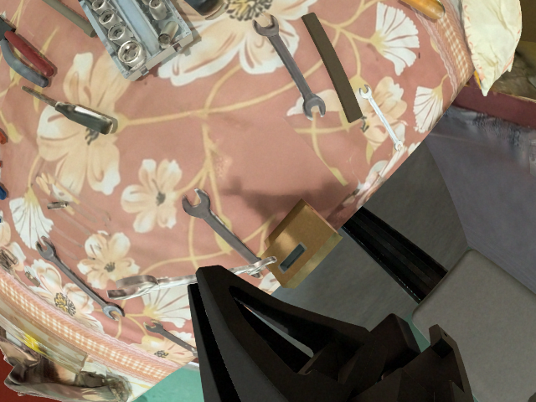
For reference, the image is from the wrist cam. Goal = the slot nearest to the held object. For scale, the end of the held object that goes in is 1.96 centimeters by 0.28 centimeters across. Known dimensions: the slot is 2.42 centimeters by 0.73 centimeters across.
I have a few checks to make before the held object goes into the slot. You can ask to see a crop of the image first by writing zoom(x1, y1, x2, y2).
zoom(210, 180, 350, 320)
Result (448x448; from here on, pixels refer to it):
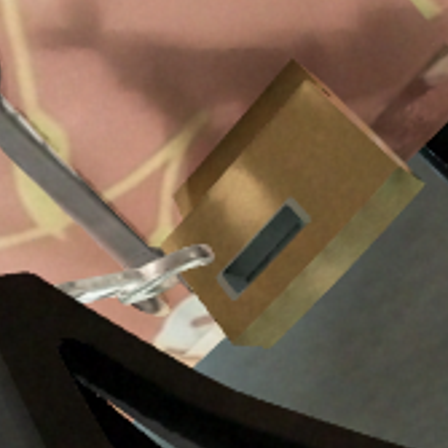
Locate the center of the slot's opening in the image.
(262, 249)
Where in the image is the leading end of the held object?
(190, 268)
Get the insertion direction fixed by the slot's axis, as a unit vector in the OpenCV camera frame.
[0.57, 0.34, 0.74]
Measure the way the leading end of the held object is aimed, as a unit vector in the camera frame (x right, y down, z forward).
[0.53, 0.10, 0.84]
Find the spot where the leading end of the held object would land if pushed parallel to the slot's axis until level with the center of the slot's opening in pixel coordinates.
(267, 286)
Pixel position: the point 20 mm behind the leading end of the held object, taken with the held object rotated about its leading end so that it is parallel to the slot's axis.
(128, 253)
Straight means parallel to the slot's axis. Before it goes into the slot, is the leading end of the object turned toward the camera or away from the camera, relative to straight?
away
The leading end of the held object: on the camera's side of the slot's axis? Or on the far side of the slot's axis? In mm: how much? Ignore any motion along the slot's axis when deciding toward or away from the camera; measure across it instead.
4.1 mm to the camera's side
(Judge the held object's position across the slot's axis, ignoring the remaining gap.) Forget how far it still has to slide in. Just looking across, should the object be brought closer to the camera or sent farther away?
farther away
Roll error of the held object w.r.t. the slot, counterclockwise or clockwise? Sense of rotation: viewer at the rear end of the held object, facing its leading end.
Clockwise
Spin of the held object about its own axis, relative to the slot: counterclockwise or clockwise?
Clockwise
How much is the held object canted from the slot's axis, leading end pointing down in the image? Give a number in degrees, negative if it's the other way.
-14
